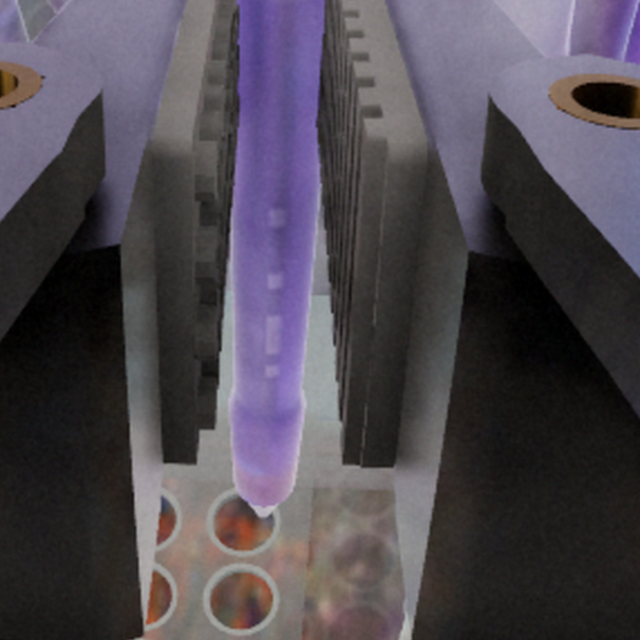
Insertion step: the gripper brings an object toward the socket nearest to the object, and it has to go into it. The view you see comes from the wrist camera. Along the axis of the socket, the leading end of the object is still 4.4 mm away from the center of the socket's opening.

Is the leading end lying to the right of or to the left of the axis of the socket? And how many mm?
right, 3.7 mm

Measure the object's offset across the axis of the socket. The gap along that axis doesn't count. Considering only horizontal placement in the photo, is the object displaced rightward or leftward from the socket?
It's displaced rightward.

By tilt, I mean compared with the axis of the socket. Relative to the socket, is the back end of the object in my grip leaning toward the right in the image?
Yes

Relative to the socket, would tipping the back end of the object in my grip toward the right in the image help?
No

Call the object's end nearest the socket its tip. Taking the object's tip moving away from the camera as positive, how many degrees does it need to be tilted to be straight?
6.2°

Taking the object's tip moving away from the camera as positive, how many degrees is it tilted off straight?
-6.2°
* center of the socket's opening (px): (243, 521)
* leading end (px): (263, 515)
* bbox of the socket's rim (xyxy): [212, 492, 274, 550]
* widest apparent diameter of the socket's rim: 63 px
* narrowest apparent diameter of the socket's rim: 58 px
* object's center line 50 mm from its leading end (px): (268, 381)
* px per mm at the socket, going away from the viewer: 5.1
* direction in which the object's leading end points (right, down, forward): [-0.01, 0.71, 0.70]
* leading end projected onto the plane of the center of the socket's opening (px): (264, 521)
